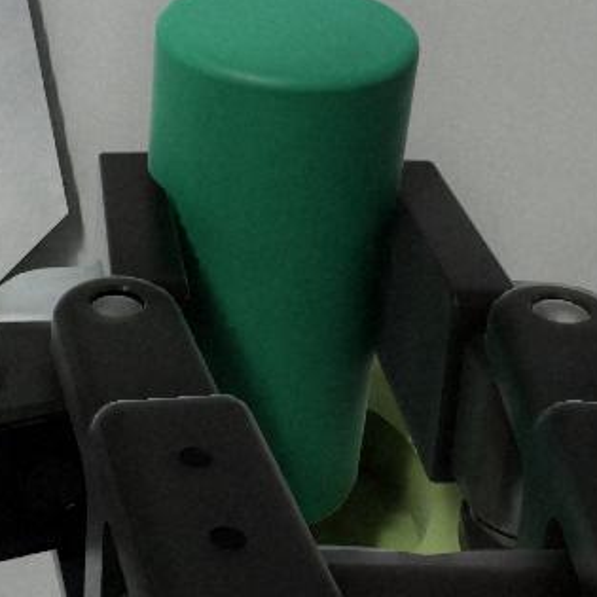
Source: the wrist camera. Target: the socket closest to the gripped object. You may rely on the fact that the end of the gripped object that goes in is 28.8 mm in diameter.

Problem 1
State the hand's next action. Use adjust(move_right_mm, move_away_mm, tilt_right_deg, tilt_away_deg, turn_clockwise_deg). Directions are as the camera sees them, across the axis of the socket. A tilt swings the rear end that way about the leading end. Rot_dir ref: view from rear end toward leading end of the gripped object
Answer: adjust(7.6, -0.2, 1, -8, 0)
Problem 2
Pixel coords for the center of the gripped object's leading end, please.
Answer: [243, 459]
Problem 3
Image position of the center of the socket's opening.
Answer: [301, 480]
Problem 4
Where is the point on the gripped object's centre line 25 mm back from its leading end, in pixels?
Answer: [259, 300]
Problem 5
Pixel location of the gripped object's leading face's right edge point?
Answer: [356, 477]
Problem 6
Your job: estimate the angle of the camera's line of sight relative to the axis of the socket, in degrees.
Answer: 41°
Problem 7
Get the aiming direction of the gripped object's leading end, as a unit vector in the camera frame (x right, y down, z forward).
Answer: [-0.01, 0.88, 0.47]
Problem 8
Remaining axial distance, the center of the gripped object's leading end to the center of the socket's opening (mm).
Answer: 2 mm
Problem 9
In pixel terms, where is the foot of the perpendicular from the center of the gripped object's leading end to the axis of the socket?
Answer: [302, 470]
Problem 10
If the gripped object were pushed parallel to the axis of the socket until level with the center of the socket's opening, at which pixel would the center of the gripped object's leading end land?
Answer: [242, 469]
